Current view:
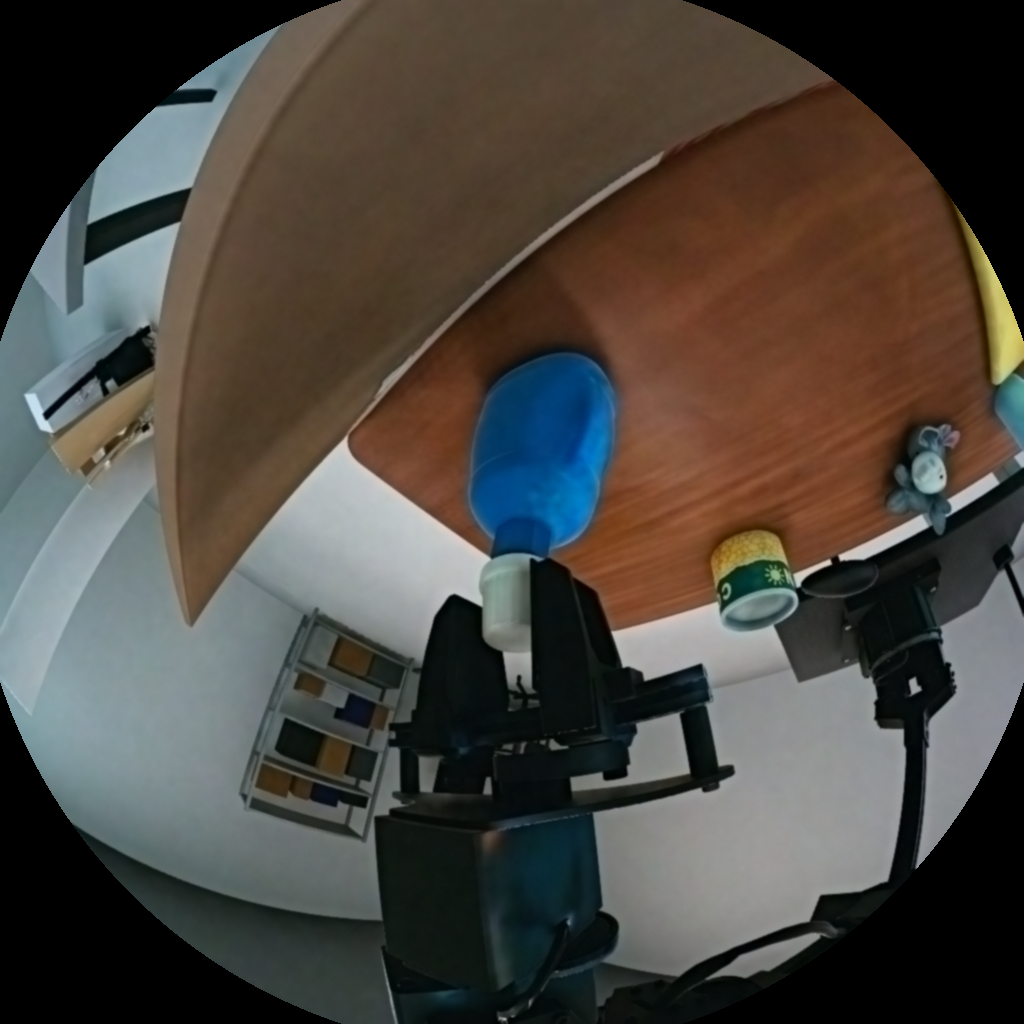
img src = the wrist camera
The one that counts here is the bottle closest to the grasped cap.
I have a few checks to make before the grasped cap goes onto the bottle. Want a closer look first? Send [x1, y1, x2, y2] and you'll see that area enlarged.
[470, 530, 620, 680]
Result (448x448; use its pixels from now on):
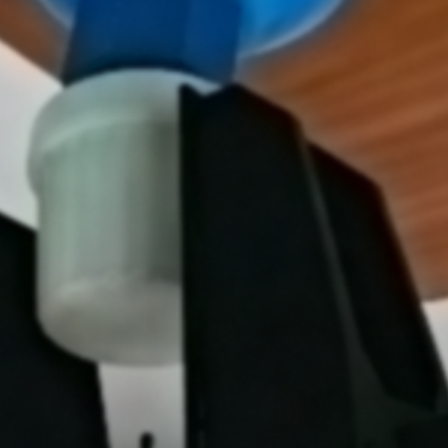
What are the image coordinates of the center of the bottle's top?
x=146, y=106
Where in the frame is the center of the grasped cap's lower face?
x=145, y=139
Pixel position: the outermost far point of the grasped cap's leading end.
x=135, y=203
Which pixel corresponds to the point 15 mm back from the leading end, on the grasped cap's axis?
x=142, y=254
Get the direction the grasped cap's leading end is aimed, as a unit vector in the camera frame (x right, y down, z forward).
[0.03, -0.68, 0.73]
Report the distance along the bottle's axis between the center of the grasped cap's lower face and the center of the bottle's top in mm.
4 mm
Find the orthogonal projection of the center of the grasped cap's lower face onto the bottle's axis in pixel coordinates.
x=140, y=137
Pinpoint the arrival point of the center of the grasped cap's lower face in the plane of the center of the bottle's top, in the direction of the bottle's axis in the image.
x=151, y=108
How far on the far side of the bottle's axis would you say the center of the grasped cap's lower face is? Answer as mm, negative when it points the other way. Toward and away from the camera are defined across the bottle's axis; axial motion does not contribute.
0
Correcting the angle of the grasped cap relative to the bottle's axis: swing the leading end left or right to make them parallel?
Right
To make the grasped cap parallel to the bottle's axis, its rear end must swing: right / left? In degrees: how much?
7 degrees left
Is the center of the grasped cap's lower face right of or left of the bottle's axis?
Right
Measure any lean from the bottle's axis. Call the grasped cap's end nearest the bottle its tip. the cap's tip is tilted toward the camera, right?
no
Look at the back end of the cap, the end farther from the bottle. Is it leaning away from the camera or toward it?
Toward it
